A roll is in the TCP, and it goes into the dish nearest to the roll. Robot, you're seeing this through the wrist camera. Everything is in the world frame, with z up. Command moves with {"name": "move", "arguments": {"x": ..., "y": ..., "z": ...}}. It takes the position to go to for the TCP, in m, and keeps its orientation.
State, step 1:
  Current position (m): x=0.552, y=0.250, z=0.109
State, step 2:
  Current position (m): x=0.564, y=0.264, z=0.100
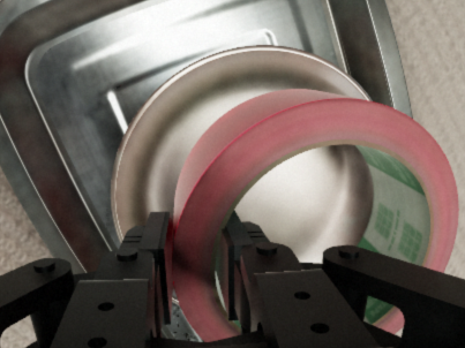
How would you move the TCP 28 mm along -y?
{"name": "move", "arguments": {"x": 0.564, "y": 0.236, "z": 0.100}}
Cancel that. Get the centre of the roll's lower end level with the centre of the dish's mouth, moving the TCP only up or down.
{"name": "move", "arguments": {"x": 0.564, "y": 0.264, "z": 0.083}}
